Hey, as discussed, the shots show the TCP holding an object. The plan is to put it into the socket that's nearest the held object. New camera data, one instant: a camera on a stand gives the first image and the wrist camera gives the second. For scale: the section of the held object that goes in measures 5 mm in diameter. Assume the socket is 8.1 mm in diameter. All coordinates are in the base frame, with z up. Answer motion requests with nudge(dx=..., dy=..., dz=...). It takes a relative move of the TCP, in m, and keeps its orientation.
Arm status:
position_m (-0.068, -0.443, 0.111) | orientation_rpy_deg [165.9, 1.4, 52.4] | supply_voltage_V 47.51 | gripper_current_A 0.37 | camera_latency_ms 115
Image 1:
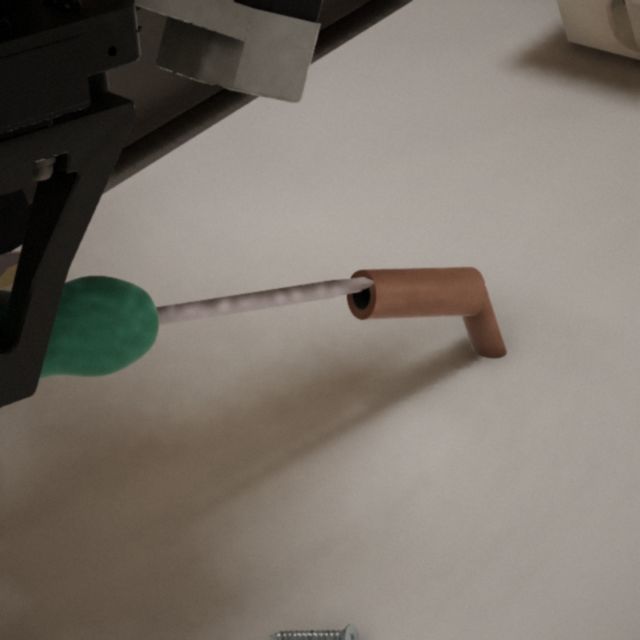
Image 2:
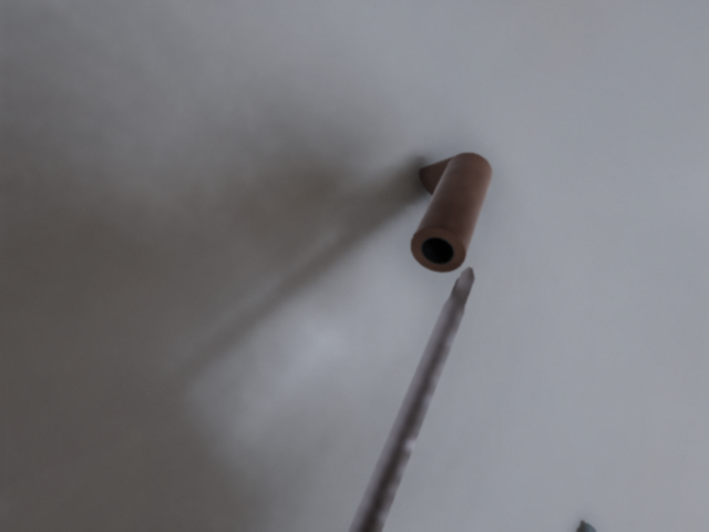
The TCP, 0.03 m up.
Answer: nudge(dx=0.000, dy=0.000, dz=0.030)
